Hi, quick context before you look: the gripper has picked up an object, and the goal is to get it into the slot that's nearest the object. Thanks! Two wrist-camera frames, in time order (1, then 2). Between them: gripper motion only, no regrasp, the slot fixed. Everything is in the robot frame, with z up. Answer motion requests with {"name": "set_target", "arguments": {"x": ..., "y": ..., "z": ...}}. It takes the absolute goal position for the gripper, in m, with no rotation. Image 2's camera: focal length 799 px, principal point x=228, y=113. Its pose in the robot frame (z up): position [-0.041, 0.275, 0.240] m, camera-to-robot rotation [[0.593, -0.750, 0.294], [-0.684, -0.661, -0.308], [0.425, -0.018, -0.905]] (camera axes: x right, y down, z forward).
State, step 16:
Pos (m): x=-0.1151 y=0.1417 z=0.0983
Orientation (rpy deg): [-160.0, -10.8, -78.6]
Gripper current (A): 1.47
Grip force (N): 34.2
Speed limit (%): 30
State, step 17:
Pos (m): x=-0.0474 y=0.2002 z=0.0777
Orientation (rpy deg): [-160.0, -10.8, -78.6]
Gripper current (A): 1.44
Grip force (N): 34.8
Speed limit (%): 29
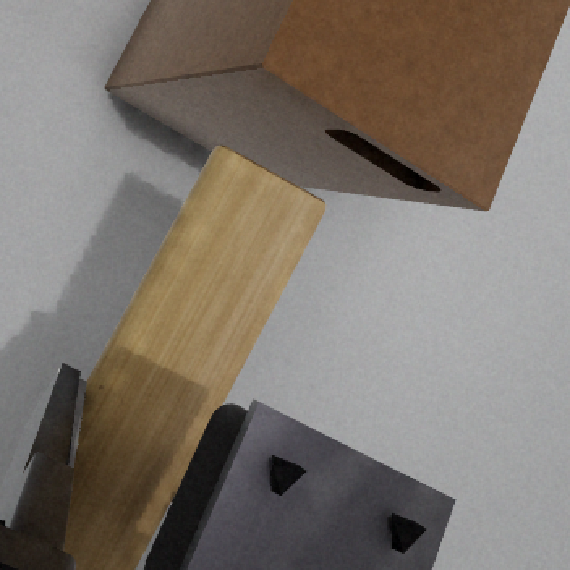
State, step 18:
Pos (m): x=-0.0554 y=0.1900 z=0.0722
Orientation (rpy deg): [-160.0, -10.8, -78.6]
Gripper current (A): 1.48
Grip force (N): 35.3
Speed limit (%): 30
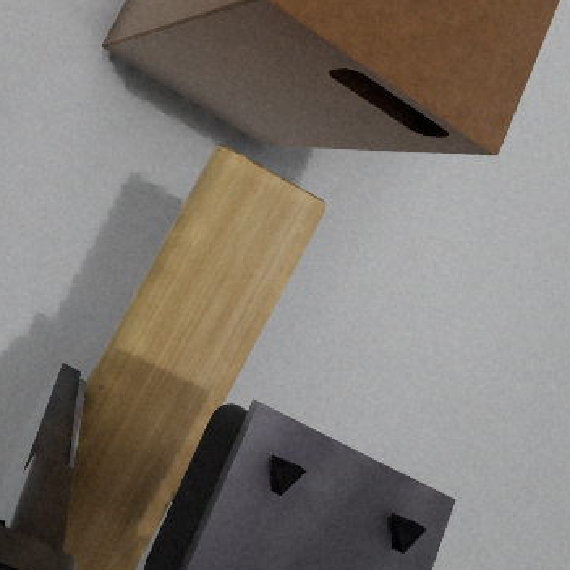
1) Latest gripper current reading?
1.48 A

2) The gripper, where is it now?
x=-0.0554 y=0.1900 z=0.0722
